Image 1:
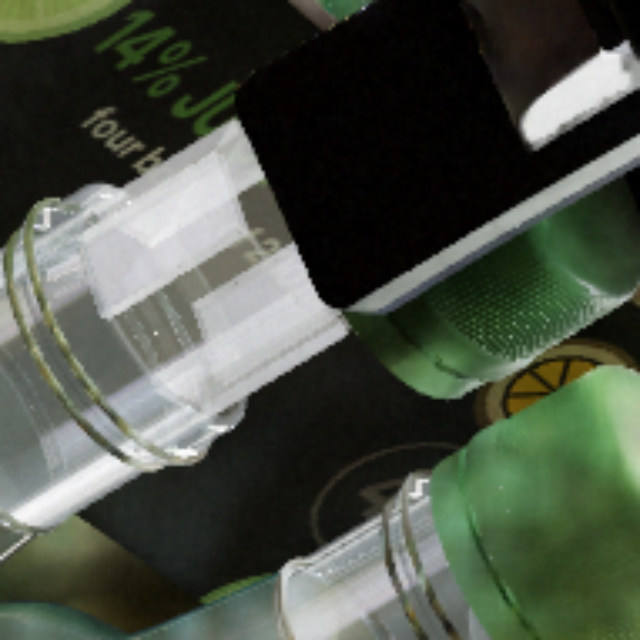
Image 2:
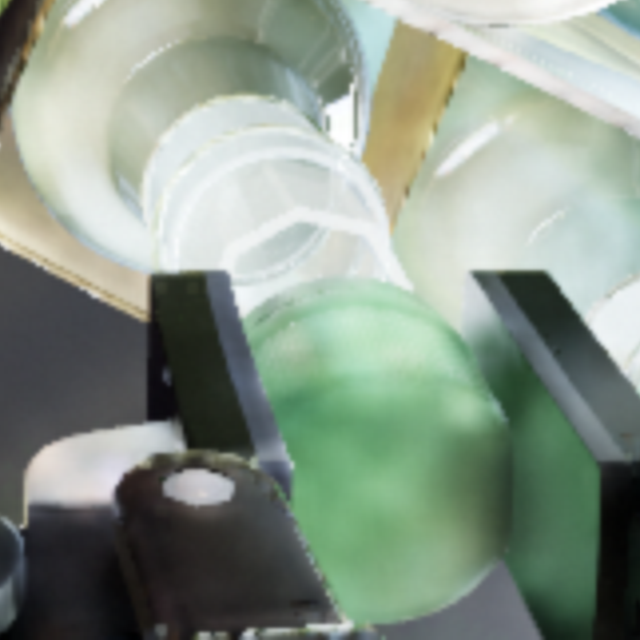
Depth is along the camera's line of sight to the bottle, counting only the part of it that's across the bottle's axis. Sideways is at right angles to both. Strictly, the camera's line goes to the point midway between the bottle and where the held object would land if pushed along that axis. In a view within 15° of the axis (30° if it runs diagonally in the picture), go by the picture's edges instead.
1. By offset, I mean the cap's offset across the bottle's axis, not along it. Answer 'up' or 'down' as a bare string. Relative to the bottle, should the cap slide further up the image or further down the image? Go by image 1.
up
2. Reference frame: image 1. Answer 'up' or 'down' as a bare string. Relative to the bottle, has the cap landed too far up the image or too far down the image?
down
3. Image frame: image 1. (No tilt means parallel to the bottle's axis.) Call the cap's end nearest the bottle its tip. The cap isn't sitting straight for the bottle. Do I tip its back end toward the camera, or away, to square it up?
Away
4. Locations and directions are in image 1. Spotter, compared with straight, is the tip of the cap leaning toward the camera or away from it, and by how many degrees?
Away from the camera, 4°
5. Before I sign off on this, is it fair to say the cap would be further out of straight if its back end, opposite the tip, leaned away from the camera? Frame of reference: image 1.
No
